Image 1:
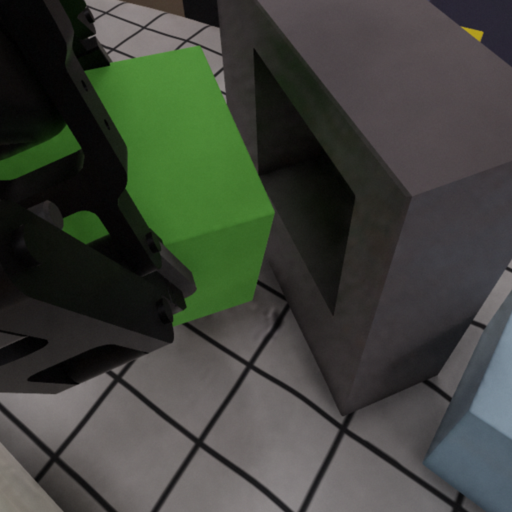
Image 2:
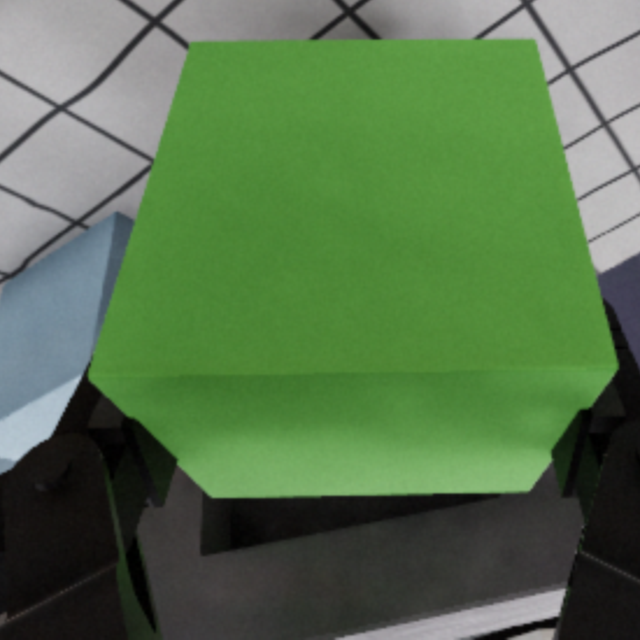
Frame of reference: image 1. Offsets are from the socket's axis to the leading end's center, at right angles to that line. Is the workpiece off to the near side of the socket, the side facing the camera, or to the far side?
far

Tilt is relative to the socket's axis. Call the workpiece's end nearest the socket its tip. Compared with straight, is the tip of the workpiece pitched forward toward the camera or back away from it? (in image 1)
The tip is pitched back away from the camera.

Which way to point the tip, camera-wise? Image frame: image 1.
Toward the camera.

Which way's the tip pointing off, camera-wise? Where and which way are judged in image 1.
Away from the camera.

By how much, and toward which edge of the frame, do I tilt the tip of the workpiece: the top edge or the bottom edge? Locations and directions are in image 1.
2.8° toward the top edge

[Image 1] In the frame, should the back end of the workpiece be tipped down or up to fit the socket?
down

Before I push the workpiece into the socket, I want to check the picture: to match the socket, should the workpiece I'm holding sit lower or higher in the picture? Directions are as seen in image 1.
lower

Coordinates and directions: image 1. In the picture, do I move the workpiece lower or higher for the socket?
Move it lower in the picture.
